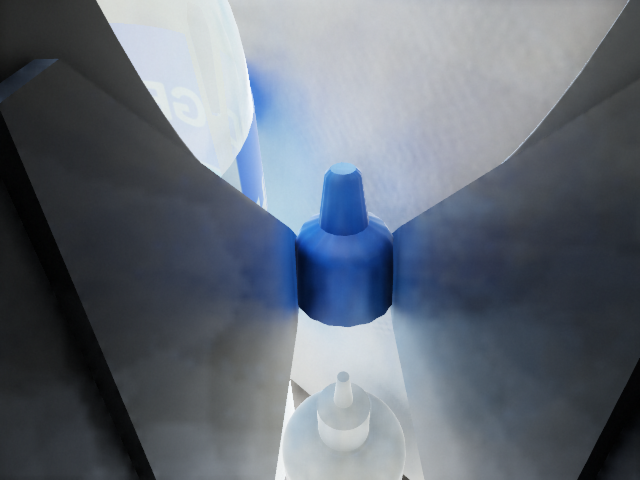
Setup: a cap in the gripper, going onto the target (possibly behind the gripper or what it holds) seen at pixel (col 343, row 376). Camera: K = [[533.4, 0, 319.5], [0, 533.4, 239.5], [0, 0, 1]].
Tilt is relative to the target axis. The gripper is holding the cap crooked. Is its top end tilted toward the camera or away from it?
away

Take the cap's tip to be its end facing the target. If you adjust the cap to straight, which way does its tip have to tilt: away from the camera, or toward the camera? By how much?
Away from the camera, 9 degrees
